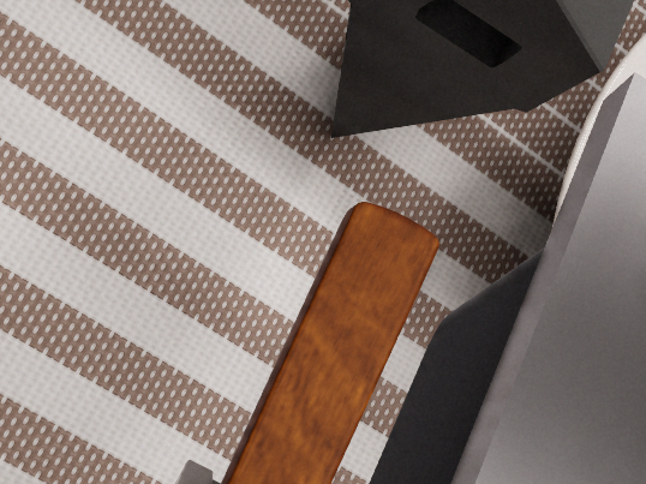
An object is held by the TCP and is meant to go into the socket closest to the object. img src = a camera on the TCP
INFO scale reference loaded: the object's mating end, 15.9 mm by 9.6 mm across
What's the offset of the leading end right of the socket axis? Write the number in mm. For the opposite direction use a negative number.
+2.4
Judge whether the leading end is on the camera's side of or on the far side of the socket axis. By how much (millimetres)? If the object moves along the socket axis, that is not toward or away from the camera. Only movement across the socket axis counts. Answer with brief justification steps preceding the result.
Leading end at (394, 222), socket at (467, 31)
Gap along the axis ≈ 34.7 mm
Pushed straight in, it lands at (477, 42)
Its miss has a component of 5.2 px away from the camera
Scale that way ≈ 3.25 px/mm
Offset = 5.2 / 3.25 = 1.6 mm
Answer: far side, 1.6 mm
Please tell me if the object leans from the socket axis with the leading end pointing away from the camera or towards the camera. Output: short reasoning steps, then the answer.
If it were straight, the object would be seen about 70° from end-on
It's seen about 67° from end-on
Its rear end leans 70 - 67 = 3° towards the camera, so its leading end points away from the camera
Answer: away
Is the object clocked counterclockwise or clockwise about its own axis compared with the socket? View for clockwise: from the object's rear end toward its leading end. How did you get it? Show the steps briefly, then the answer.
Across its leading end, its midline runs from (351, 203) to (437, 242)
Matched to the socket, that would run from (354, 198) to (433, 245)
So it's rolled about 17° counterclockwise
Answer: counterclockwise
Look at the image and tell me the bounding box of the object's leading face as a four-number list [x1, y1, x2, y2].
[350, 195, 441, 249]
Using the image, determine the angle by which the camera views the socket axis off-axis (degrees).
59°
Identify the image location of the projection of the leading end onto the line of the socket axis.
(382, 213)
